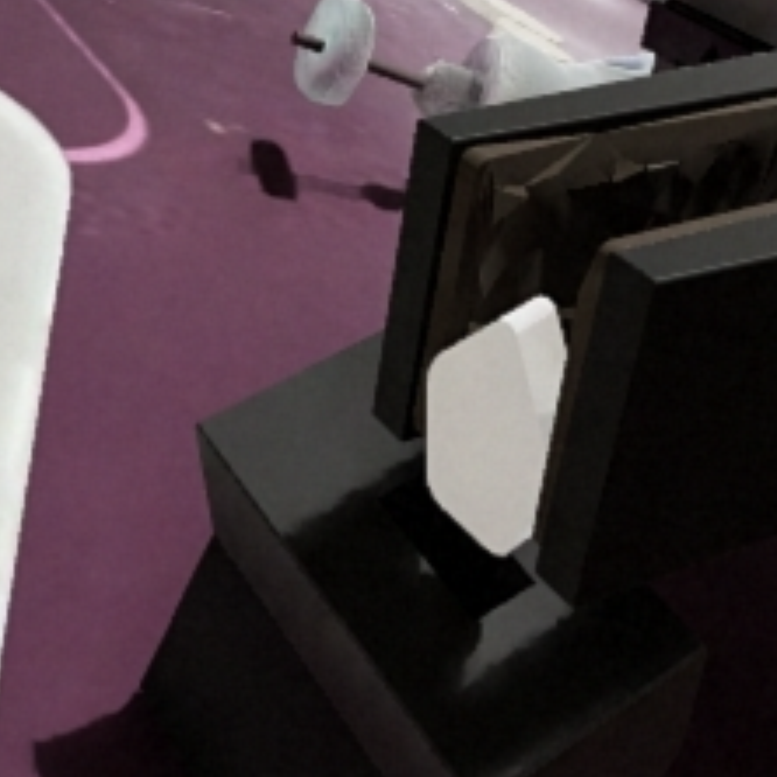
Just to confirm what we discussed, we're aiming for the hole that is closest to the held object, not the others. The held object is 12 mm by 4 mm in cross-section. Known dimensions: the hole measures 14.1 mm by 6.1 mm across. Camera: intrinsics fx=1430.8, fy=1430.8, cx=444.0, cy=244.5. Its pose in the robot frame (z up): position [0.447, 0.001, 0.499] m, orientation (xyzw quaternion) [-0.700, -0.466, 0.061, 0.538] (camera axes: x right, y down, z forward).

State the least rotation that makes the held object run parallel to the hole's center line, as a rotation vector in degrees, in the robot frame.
[8, 2, 1]

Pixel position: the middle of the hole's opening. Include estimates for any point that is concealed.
(454, 539)

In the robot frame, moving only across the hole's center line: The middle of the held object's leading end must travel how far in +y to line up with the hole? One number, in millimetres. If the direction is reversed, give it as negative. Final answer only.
-0.3

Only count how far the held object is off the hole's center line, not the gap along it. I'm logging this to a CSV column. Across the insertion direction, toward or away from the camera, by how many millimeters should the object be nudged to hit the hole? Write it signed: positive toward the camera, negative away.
-2.4

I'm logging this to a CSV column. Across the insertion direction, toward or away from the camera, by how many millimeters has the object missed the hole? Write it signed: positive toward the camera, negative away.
2.4

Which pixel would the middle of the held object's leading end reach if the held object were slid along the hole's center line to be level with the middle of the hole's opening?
(480, 566)

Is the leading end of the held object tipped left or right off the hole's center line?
Left

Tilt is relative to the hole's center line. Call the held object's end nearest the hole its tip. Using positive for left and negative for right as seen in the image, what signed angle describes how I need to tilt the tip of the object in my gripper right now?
-5.6°

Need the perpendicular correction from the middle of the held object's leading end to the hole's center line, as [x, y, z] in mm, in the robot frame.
[-3.2, -0.3, -0.2]

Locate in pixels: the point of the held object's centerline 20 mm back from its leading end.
(521, 322)

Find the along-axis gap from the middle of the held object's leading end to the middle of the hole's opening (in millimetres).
6.9 mm

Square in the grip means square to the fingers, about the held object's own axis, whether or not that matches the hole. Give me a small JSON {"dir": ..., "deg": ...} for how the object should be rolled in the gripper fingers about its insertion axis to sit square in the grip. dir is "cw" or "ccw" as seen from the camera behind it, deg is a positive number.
{"dir": "cw", "deg": 9.0}

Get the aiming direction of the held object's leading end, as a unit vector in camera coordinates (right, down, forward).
[-0.12, 0.78, 0.61]

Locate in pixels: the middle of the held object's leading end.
(483, 517)

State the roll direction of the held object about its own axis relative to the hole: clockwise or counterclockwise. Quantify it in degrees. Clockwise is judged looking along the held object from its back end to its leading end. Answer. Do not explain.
Counterclockwise, 8.8 degrees

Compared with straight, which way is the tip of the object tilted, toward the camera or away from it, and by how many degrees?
Toward the camera, 6.6°

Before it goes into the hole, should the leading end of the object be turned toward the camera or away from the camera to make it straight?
away

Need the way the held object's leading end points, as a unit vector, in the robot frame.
[0.03, 0.35, -0.93]

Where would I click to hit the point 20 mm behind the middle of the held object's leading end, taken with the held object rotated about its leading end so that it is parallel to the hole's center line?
(492, 344)
